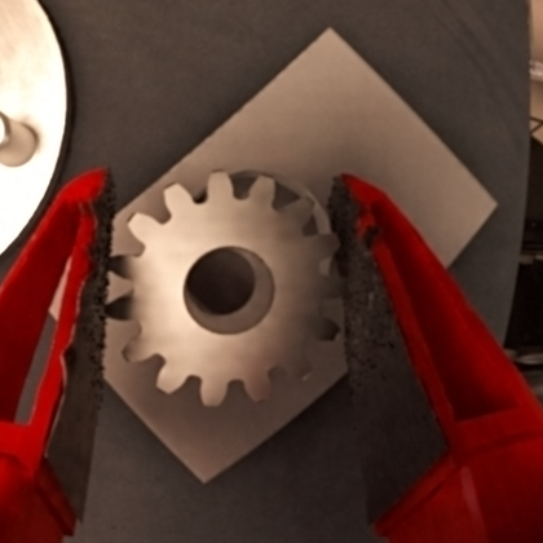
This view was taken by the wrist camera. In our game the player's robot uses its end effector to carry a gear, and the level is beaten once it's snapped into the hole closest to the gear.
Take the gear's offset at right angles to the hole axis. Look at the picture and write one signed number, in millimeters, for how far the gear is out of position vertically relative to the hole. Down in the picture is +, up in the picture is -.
+7 mm
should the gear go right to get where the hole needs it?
yes
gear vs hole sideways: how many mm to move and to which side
11 mm, right
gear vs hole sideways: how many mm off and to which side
11 mm, left
